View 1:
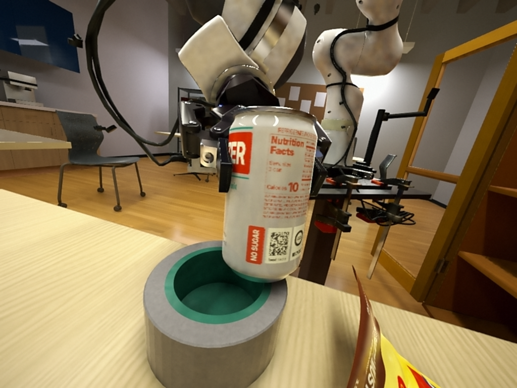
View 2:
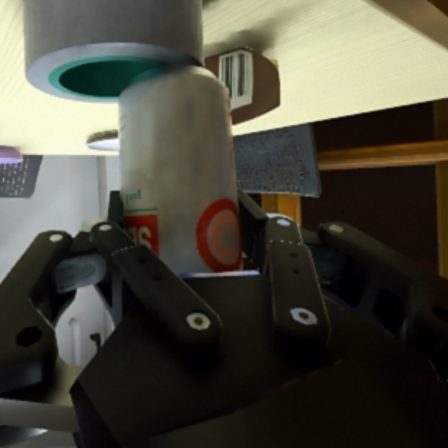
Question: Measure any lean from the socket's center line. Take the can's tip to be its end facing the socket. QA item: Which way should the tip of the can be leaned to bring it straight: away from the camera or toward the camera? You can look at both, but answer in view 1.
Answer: The tip should be leaned 7° away from the camera.
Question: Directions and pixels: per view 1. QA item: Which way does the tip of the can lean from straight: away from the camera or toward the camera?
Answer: The tip leans 7° toward the camera.
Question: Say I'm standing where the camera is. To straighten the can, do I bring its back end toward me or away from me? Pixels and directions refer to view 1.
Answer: Toward
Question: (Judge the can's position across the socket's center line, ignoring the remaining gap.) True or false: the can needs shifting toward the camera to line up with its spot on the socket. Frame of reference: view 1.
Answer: True
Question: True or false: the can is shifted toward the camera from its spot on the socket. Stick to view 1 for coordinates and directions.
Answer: False
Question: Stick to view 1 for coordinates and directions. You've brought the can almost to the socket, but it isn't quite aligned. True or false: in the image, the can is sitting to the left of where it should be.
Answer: False
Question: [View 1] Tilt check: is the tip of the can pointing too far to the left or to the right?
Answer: right
